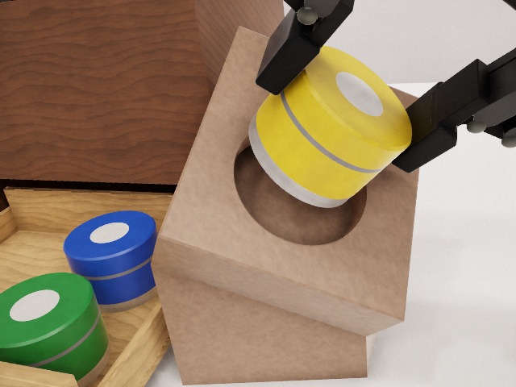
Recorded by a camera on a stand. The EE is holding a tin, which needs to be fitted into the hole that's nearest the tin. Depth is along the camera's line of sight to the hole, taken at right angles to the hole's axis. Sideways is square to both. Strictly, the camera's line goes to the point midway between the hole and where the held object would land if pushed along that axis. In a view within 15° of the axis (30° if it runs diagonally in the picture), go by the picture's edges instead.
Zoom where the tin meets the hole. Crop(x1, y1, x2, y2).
crop(160, 30, 410, 280)
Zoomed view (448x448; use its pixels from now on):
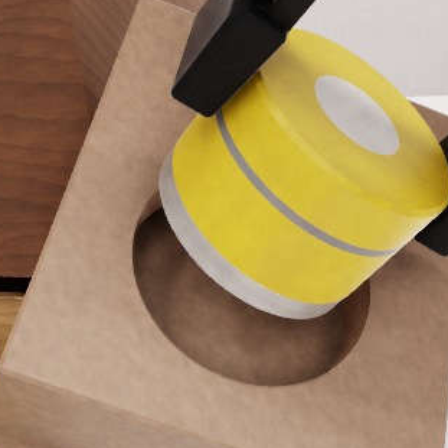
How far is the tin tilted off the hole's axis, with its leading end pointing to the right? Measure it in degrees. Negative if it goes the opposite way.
-7
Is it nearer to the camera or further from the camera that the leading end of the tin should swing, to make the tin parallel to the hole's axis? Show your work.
If it were straight, the tin would be seen about 37° from end-on
It's seen about 57° from end-on
Its tail end leans 57 - 37 = 20° further from the camera, so its leading end points nearer to the camera
So: further
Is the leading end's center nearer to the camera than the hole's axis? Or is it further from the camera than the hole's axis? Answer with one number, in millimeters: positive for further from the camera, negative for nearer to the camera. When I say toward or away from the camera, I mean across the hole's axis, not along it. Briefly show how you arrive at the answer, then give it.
Leading end at (254, 227), hole at (254, 267)
Gap along the axis ≈ 6.9 mm
Pushed straight in, it lands at (240, 246)
Its miss has a component of 8.7 px further from the camera
Scale that way ≈ 4.72 px/mm
Offset = 8.7 / 4.72 = 1.8 mm
So: 1.8
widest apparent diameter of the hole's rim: 252 px
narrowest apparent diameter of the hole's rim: 208 px
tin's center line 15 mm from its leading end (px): (308, 167)
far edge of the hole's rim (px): (310, 187)
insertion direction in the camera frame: [-0.26, 0.43, 0.86]
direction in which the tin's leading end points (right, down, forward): [-0.52, 0.57, 0.63]
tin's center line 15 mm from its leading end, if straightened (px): (287, 178)
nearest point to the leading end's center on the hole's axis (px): (268, 248)
